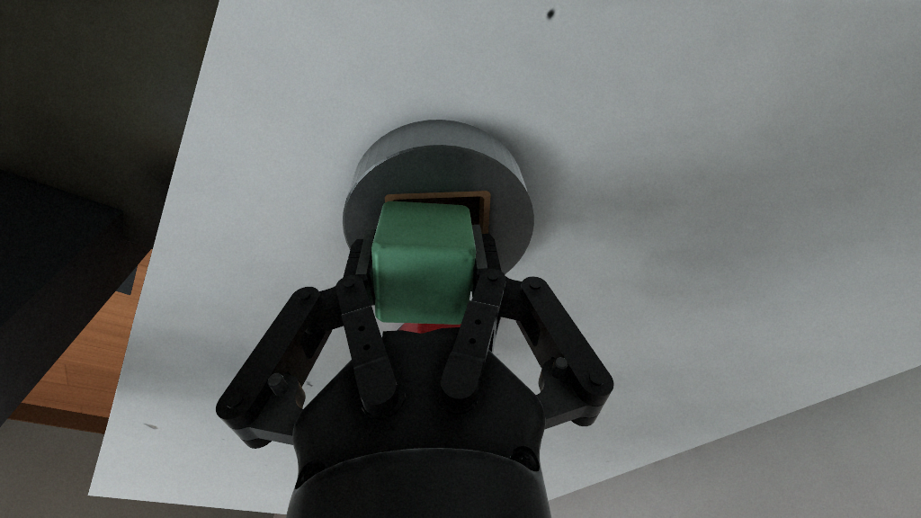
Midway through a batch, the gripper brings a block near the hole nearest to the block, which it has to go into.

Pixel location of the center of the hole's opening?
[440, 234]
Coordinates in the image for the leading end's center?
[425, 238]
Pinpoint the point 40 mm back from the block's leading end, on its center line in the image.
[423, 279]
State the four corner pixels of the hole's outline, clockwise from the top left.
[391, 199], [484, 196], [481, 263], [401, 267]
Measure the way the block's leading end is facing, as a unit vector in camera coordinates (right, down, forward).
[-0.05, -0.57, 0.82]
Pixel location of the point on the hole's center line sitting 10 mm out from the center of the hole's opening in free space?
[440, 245]
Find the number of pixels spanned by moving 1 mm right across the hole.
1.7
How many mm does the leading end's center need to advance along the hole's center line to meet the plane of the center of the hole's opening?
4 mm
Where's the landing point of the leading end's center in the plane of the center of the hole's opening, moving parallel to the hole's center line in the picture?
[425, 234]
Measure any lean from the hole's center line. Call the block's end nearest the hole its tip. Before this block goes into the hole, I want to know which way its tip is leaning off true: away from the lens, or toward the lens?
Away from the lens
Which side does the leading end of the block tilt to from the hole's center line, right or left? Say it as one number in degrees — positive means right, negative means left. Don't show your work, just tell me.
1
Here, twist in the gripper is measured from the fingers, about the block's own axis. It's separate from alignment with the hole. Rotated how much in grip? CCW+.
-6°
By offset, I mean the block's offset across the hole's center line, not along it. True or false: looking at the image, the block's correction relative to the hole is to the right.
True
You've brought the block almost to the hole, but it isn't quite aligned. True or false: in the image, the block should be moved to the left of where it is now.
False
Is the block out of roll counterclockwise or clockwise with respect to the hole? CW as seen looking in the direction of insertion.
Clockwise
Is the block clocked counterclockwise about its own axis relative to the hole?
No
